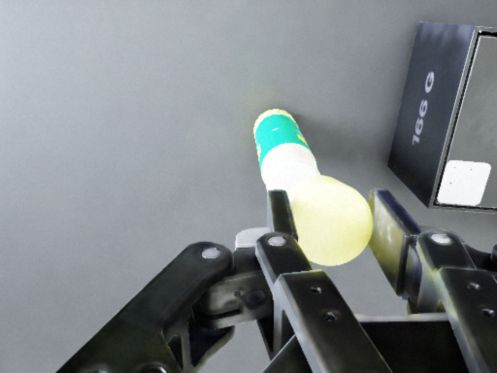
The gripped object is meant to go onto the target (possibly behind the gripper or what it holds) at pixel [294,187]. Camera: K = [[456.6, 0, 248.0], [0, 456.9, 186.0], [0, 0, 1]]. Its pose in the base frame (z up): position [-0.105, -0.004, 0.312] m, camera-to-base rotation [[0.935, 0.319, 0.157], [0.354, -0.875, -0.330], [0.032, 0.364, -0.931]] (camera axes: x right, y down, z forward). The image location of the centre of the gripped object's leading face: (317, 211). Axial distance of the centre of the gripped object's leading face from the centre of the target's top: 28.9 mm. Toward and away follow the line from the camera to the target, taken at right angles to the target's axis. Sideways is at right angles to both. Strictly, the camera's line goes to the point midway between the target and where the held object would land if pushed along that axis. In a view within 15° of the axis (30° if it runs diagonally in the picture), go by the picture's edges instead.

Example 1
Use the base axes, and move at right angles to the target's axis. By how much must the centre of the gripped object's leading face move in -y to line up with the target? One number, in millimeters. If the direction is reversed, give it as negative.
2.3
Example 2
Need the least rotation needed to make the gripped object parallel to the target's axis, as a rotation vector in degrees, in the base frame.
[14, 6, 0]
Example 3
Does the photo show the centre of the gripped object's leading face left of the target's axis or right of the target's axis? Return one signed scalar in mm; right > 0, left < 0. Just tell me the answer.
5.6
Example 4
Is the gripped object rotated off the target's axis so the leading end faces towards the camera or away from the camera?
away
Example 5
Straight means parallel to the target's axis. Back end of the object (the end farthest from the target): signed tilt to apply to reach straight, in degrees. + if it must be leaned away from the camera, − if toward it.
14°
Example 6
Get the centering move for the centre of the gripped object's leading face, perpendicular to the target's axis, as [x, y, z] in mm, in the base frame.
[-5.5, -2.3, 0.0]
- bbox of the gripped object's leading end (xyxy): [281, 175, 354, 247]
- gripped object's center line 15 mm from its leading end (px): (324, 218)
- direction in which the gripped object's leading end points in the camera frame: [-0.02, -0.11, 0.99]
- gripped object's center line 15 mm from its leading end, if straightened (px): (324, 227)
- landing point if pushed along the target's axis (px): (307, 186)
